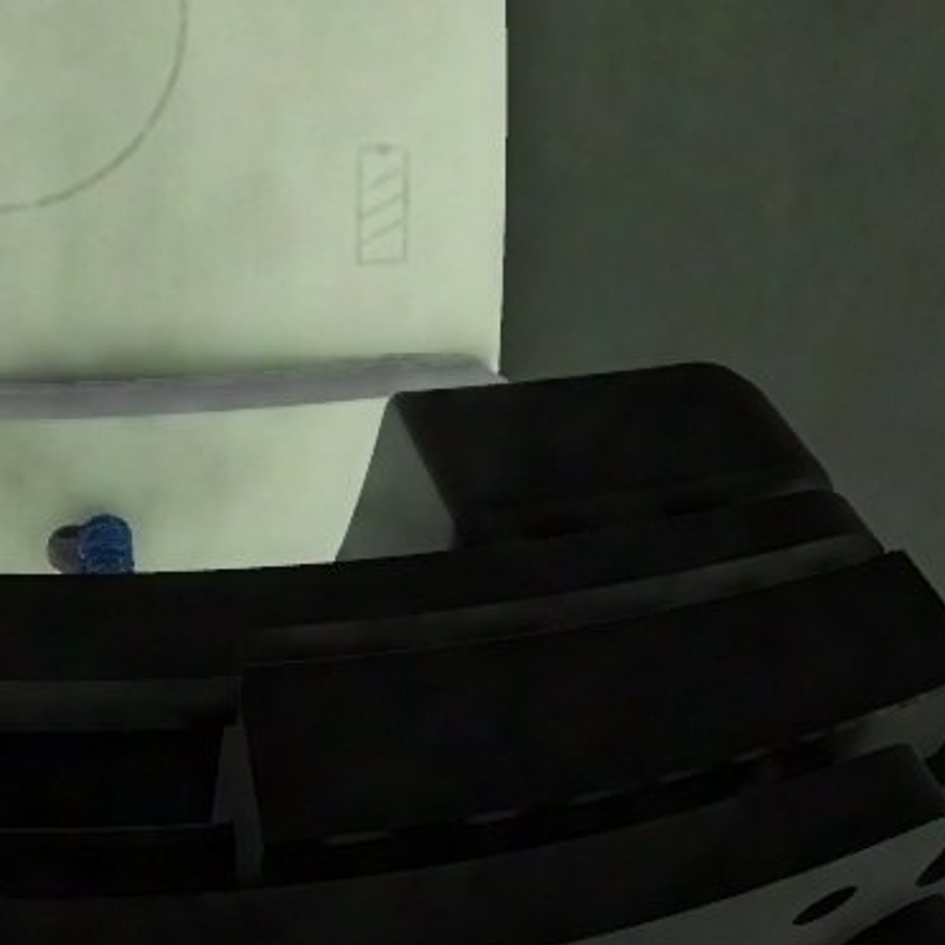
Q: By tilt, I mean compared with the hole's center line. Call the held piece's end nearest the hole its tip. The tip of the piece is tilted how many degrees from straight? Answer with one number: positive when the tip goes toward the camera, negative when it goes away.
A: +5°
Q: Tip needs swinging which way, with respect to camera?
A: Away from the camera.
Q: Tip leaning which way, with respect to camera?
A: Toward the camera.
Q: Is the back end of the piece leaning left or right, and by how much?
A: Left, 5°
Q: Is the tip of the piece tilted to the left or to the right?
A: The tip is tilted to the right.
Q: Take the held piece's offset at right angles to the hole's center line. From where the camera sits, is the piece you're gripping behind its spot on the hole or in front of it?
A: In front
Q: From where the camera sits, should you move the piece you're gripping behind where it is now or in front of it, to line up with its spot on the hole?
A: Behind
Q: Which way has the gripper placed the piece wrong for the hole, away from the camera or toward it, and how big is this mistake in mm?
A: Toward the camera, 3 mm.
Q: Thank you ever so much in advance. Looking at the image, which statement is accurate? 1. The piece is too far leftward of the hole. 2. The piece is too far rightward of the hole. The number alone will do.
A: 2
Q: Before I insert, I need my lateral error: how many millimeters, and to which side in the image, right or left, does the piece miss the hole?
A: 5 mm, right
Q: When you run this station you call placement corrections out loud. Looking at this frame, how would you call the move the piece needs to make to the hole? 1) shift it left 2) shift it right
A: 1
